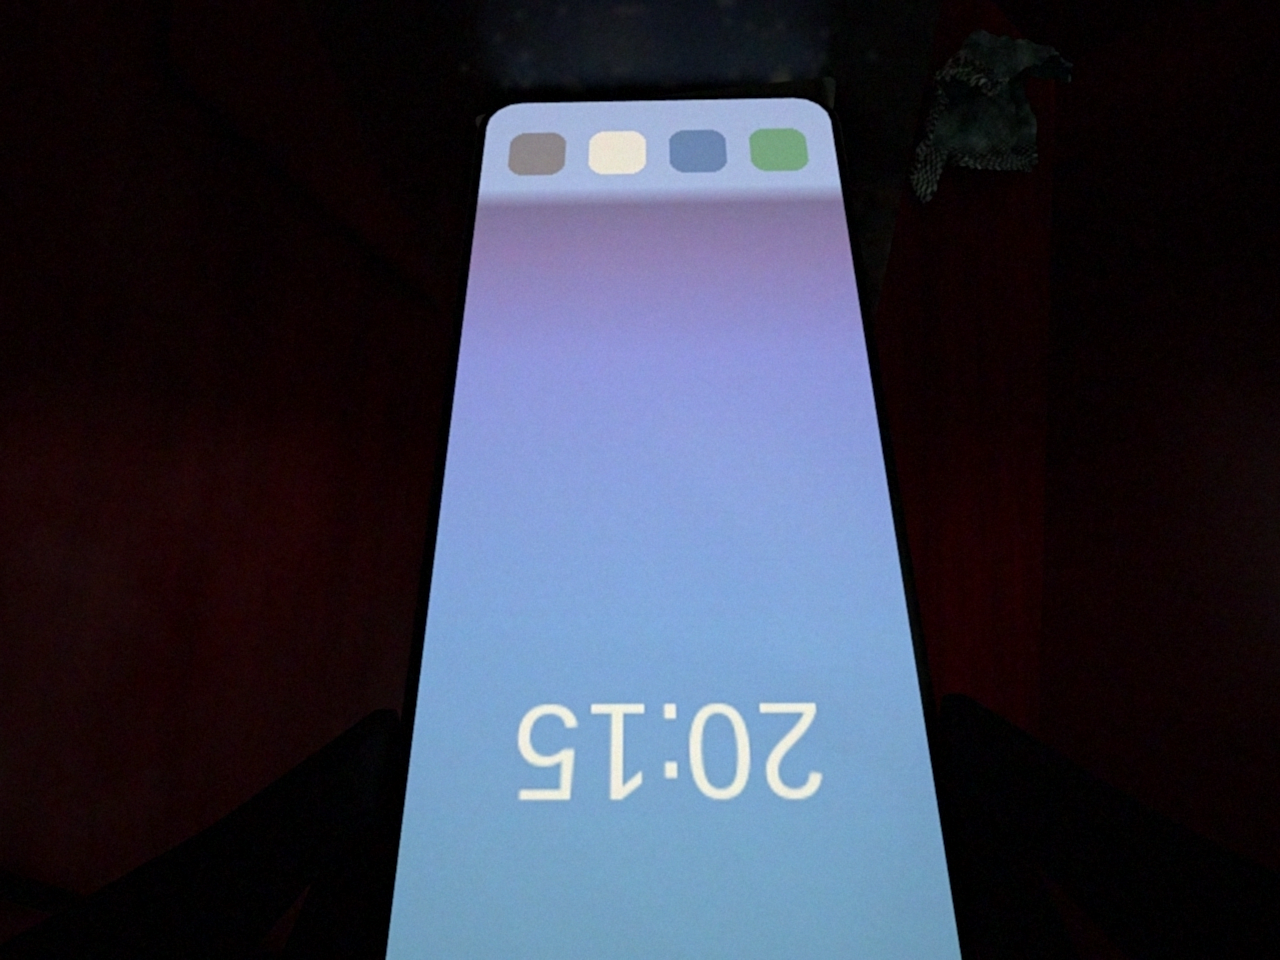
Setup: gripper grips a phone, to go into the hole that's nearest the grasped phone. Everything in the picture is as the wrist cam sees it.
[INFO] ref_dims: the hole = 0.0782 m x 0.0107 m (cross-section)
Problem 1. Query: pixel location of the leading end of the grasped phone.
(657, 110)
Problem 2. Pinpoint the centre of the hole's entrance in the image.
(653, 118)
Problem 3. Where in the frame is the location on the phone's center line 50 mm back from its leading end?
(660, 292)
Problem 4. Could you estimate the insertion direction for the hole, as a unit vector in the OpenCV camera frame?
[-0.01, -0.86, 0.51]
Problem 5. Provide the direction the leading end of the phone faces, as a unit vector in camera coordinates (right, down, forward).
[0.00, -0.90, 0.44]
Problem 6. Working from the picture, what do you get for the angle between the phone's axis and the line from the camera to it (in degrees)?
38.6°
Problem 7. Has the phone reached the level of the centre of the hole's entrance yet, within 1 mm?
Yes
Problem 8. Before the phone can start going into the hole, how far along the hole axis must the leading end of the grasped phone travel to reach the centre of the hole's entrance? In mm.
0.7 mm
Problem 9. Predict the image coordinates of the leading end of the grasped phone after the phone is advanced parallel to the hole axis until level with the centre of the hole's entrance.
(657, 108)
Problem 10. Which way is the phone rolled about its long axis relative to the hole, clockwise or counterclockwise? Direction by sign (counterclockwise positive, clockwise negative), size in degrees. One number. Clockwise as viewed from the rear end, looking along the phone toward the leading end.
-5.2
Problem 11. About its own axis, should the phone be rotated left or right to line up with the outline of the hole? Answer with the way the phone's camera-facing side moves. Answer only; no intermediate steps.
Left
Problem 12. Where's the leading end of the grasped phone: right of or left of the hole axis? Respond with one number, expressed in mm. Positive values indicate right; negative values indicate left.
0.9
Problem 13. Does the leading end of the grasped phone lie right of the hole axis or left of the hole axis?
Right
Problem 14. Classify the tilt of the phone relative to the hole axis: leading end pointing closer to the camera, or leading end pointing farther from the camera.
Closer
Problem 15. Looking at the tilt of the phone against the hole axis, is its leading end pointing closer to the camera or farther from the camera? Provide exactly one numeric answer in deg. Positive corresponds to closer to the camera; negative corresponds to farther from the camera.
4.7
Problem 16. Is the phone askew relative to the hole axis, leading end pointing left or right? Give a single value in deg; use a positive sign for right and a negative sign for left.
0.6
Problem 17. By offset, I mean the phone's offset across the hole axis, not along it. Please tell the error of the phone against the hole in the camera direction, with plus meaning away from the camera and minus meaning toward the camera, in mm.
-2.4 mm
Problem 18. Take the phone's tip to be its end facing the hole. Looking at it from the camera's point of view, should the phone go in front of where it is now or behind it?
behind
